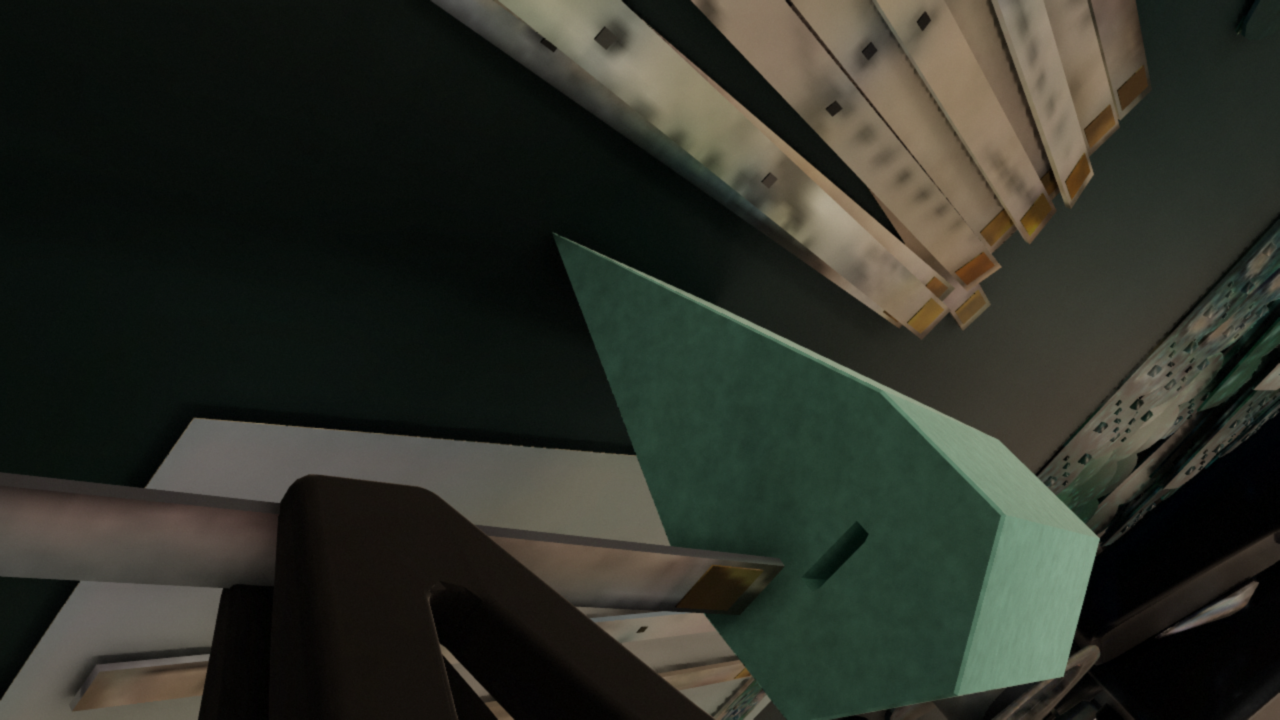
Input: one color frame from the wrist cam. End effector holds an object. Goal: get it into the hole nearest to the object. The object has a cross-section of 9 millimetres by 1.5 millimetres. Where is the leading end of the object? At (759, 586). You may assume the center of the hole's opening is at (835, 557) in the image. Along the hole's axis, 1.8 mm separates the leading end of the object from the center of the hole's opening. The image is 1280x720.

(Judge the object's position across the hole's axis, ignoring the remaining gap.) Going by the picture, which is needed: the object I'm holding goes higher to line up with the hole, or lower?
higher

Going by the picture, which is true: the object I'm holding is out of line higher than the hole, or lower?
lower

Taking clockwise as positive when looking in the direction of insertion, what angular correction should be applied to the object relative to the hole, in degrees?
-2°

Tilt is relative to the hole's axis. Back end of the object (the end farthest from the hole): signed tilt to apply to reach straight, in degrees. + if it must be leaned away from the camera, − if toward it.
-11°

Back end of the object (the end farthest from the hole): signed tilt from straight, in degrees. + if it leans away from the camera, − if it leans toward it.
11°

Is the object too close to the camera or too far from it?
Too far

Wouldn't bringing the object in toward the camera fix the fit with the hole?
Yes

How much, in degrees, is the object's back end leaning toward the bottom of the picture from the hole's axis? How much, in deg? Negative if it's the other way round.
-1
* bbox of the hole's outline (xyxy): [800, 520, 870, 593]
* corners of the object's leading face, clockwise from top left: (779, 558), (785, 566), (739, 615), (734, 606)
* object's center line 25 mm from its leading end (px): (618, 575)
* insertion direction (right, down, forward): [0.52, 0.17, 0.84]
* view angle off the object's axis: 37 degrees
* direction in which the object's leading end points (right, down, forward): [0.68, 0.18, 0.72]
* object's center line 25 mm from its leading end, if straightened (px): (654, 582)
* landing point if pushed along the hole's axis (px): (765, 587)
